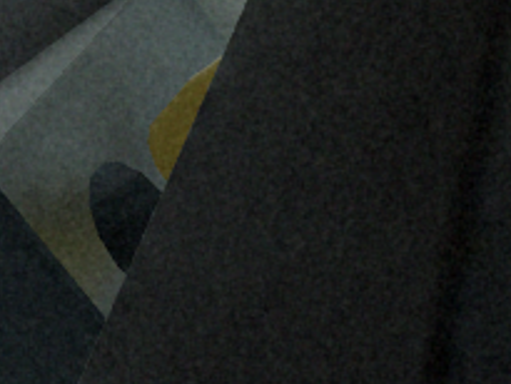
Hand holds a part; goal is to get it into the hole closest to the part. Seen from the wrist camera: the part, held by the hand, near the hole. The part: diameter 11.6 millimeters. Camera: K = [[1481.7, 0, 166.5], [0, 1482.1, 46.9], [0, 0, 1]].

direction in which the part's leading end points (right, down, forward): [-0.67, 0.49, 0.55]
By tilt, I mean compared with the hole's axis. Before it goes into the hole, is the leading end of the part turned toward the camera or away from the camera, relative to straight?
away
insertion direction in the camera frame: [-0.73, 0.51, 0.45]
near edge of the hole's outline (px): [107, 251]
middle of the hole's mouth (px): [141, 228]
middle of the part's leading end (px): [169, 165]
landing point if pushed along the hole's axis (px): [138, 185]
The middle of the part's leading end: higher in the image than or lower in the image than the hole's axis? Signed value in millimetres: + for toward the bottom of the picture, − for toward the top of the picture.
-3.7
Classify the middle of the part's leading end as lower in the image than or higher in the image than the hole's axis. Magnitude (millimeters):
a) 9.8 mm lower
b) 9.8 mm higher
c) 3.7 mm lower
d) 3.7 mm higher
d
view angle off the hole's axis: 59 degrees
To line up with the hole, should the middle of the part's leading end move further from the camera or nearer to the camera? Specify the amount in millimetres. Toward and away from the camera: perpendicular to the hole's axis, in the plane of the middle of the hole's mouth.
nearer, 3.8 mm
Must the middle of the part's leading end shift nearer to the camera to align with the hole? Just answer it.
yes
